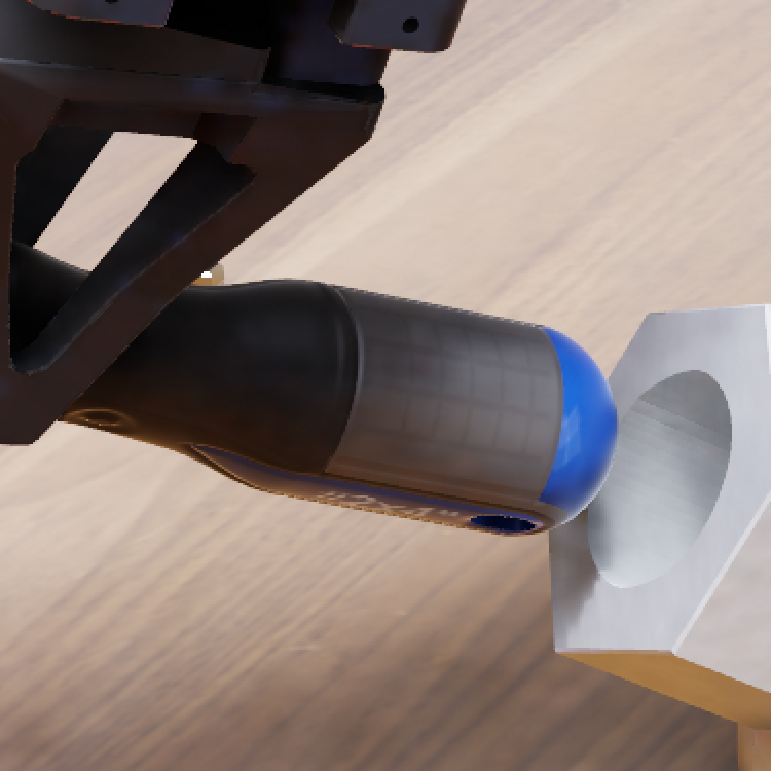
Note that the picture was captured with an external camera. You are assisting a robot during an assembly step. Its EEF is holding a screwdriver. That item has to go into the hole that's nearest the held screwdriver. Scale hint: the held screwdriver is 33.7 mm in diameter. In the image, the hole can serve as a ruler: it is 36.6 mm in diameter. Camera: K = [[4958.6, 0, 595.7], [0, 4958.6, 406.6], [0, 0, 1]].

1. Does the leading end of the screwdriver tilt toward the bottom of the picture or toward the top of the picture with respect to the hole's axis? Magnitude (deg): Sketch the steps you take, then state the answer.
Leading end at (599, 445)
50 mm back along its center line: (319, 392)
If it were straight, that would be at (342, 337)
The difference has a component of 58.9 px toward the bottom of the picture
At about 6.52 px/mm, that's 58.9 / 6.52 = 9.0 mm
Its back end leans asin(9.0 / 50) = 10° that way, so its leading end points toward the top of the picture
So: 10° up
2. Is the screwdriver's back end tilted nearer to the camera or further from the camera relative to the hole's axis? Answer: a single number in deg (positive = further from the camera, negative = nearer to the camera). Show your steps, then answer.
If it were straight, the screwdriver would be seen about 59° from end-on
It's seen about 61° from end-on
Its back end leans 61 - 59 = 2° further from the camera, so its leading end points nearer to the camera
So: 2
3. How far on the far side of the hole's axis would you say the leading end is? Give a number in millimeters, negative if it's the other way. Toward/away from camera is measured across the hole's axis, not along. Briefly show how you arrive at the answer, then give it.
Leading end at (599, 445), hole at (658, 478)
Gap along the axis ≈ 8.8 mm
Pushed straight in, it lands at (643, 463)
Its miss has a component of 20.0 px further from the camera
Scale that way ≈ 3.34 px/mm
Offset = 20.0 / 3.34 = 6.0 mm
So: 6.0
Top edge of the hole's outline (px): (703, 371)
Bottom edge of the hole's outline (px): (613, 585)
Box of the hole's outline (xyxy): [587, 369, 732, 587]
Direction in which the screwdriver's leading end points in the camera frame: [0.86, 0.17, 0.48]
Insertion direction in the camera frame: [0.79, 0.33, 0.52]
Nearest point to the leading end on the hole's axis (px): (614, 460)
